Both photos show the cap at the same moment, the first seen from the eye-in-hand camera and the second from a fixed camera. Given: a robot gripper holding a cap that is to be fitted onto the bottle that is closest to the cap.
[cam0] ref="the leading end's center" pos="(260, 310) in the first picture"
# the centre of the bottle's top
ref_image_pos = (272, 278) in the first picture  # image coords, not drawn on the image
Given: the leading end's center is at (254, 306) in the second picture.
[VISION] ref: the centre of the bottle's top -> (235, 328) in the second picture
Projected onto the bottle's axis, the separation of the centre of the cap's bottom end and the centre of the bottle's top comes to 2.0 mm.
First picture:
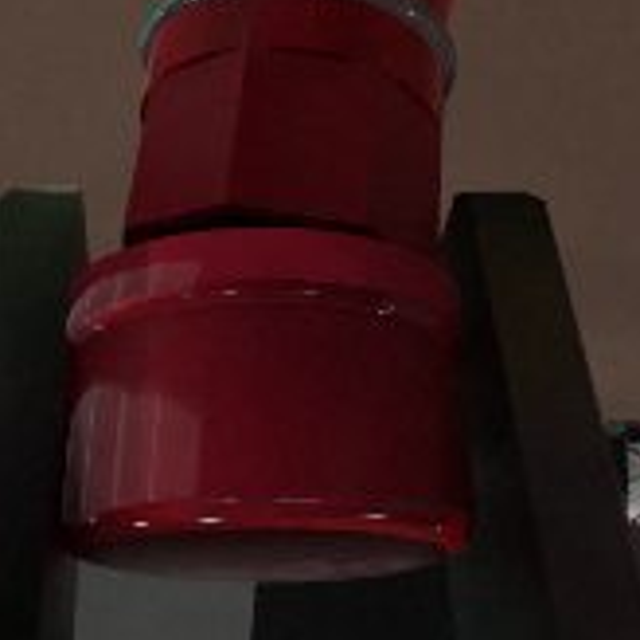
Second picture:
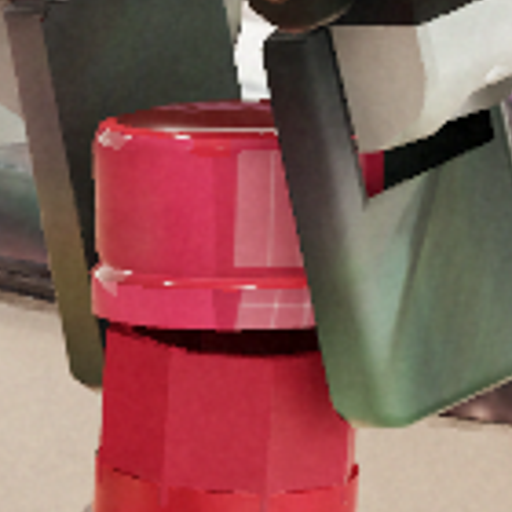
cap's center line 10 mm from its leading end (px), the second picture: (251, 196)
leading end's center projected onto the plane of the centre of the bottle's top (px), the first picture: (263, 285)
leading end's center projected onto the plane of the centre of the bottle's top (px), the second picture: (252, 328)
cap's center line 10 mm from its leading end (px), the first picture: (262, 446)
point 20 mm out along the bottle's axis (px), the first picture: (240, 564)
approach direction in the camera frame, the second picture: [-0.05, 0.97, 0.22]
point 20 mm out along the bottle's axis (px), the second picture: (250, 112)

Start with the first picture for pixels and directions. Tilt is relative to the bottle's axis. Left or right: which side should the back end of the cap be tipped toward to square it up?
Left

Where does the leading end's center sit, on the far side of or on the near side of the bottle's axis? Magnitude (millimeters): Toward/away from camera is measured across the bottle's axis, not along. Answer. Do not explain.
1.6 mm to the far side

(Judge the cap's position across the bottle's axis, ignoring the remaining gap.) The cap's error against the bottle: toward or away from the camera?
Away
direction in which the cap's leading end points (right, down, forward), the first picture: [0.00, -0.88, 0.47]
